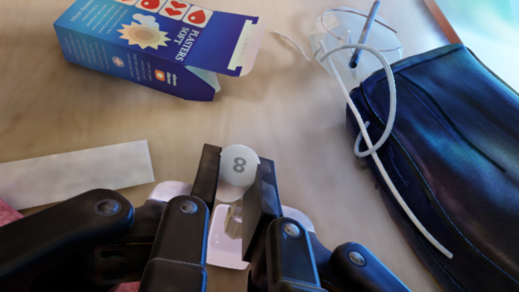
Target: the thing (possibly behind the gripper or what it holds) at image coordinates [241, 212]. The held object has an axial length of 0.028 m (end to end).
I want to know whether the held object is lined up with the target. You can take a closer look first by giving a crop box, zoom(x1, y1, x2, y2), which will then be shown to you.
zoom(160, 110, 310, 260)
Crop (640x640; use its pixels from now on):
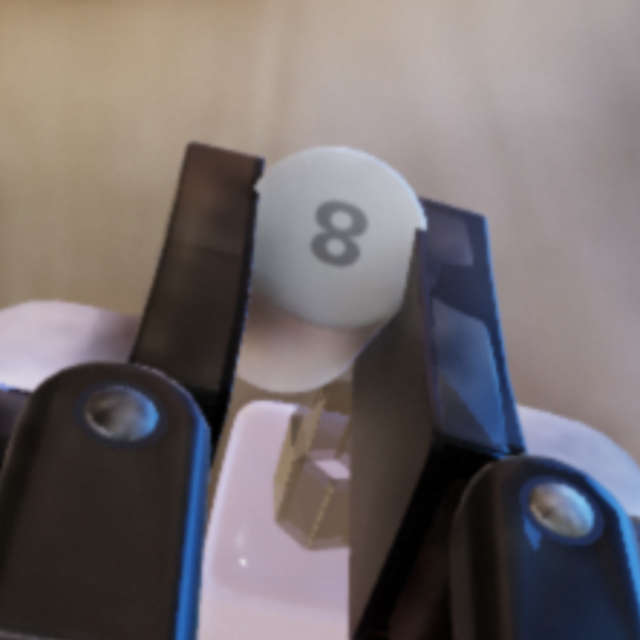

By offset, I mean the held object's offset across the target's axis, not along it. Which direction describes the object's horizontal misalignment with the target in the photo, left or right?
Left

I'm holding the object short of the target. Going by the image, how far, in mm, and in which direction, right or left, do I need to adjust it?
10.3 mm, right

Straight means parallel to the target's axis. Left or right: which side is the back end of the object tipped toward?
Right

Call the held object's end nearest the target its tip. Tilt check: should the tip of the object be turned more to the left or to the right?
right

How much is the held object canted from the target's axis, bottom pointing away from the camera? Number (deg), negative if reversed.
8

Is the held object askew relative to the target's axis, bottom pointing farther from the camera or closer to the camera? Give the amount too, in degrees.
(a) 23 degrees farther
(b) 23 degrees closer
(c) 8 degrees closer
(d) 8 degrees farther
d

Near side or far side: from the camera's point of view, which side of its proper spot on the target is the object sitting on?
Far side

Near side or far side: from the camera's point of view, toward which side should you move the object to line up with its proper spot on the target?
Near side

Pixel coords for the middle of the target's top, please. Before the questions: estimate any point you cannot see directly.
(348, 434)

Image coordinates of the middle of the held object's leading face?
(286, 311)

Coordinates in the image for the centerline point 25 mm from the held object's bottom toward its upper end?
(332, 242)

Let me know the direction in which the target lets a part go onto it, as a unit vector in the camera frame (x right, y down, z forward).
[-0.18, 0.52, 0.84]

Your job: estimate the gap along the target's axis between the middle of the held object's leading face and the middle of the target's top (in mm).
10.6 mm

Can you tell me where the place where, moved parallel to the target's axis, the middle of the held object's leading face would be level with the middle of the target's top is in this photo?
(278, 350)
